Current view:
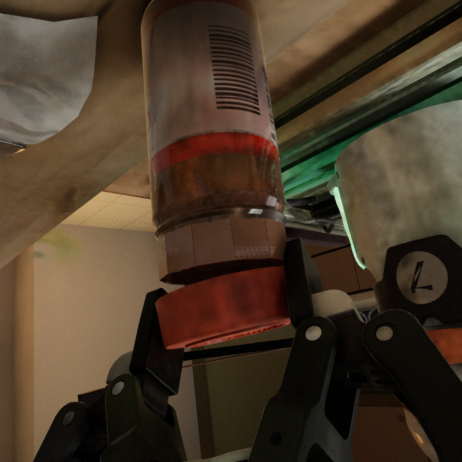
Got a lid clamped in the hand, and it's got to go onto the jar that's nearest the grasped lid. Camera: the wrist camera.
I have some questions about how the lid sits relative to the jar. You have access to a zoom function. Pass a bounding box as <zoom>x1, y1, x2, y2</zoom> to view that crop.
<zoom>120, 190, 390, 460</zoom>
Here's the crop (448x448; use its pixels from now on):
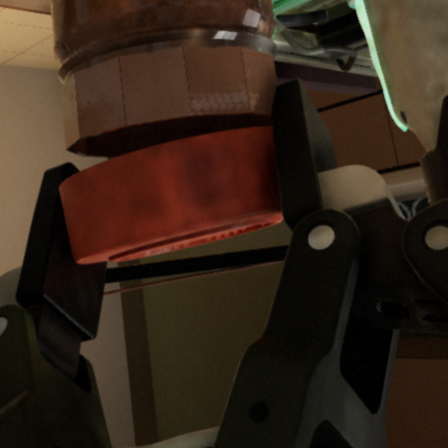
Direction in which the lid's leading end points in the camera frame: [-0.23, -0.93, 0.28]
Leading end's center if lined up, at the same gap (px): (179,160)
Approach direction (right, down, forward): [-0.13, -0.96, 0.26]
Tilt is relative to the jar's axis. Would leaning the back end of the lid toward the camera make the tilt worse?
Yes
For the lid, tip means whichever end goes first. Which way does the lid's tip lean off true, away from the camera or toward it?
Away
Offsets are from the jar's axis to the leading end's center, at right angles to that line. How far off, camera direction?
4 mm too far from the camera.
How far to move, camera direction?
4 mm toward the camera.
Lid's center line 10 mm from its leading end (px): (189,204)
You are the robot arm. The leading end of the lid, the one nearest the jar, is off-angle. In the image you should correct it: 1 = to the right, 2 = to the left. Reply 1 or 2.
1
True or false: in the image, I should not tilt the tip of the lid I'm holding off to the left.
True
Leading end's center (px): (179,162)
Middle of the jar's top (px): (177,138)
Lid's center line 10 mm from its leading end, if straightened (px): (185,205)
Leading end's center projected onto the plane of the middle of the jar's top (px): (177,140)
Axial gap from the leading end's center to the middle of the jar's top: 5 mm
